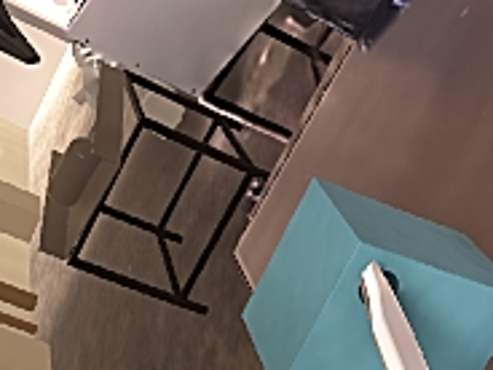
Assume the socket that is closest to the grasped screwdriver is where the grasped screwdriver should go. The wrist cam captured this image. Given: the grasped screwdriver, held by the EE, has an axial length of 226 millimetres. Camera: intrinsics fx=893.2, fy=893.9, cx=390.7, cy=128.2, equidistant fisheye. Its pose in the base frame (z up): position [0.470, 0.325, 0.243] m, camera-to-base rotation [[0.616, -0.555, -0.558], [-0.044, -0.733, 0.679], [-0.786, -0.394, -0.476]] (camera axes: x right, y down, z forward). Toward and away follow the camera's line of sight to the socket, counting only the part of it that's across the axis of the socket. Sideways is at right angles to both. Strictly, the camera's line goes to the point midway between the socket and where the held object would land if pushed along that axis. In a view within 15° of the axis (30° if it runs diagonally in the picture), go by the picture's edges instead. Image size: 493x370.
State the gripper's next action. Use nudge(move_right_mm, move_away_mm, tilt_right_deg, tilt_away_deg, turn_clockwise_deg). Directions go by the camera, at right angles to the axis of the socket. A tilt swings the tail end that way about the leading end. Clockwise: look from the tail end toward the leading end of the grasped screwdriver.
nudge(-0.4, 9.5, 9, 0, 0)
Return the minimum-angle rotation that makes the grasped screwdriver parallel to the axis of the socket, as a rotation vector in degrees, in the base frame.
[4, 2, 8]
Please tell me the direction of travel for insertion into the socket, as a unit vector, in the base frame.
[-0.51, 0.86, 0.00]
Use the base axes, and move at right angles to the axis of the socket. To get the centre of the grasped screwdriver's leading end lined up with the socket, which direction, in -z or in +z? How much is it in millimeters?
8.2 mm -z
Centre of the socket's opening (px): (378, 289)
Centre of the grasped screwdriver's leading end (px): (367, 270)
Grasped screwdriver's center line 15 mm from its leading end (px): (381, 310)
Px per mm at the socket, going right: 4.3
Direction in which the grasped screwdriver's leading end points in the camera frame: [-0.23, -0.43, 0.88]
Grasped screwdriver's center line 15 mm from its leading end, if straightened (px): (391, 304)
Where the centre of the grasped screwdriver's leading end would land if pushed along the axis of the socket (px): (360, 260)
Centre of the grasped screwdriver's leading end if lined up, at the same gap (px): (385, 299)
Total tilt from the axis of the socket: 9°
